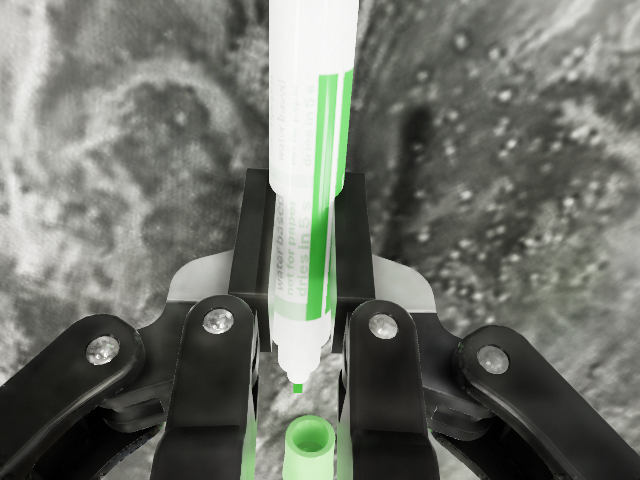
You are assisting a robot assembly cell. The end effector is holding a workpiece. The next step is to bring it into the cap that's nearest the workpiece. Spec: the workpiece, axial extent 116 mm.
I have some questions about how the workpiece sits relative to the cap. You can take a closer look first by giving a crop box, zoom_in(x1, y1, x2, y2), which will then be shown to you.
zoom_in(150, 210, 420, 480)
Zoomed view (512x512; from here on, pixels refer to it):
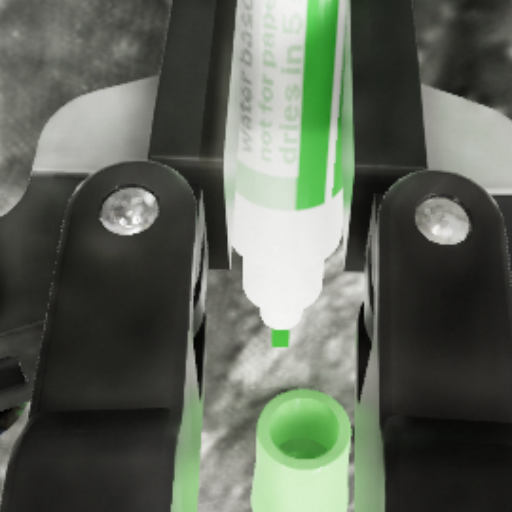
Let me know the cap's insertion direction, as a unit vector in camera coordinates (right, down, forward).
[-0.05, 0.84, 0.55]
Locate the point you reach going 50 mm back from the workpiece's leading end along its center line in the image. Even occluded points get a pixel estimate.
(290, 84)
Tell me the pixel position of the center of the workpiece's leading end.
(280, 340)
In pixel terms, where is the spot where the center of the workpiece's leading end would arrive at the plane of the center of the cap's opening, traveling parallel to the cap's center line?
(275, 450)
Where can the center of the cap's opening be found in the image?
(304, 427)
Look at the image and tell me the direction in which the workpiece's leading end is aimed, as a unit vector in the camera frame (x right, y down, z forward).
[-0.05, 0.84, 0.54]
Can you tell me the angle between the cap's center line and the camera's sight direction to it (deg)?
36°
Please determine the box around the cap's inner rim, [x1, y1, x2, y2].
[268, 398, 339, 459]
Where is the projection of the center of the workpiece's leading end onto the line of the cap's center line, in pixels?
(311, 318)
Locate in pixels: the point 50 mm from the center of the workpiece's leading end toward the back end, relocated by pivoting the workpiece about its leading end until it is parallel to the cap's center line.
(290, 84)
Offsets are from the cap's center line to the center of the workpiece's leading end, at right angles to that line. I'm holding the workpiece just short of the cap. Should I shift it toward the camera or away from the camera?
I should shift it away from the camera.
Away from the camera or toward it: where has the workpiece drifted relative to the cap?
Toward it
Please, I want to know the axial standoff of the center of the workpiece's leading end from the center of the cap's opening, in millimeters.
29 mm
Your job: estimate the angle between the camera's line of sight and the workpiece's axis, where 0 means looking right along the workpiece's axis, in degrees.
40°
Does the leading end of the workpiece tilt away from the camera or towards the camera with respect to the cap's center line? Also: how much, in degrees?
0°
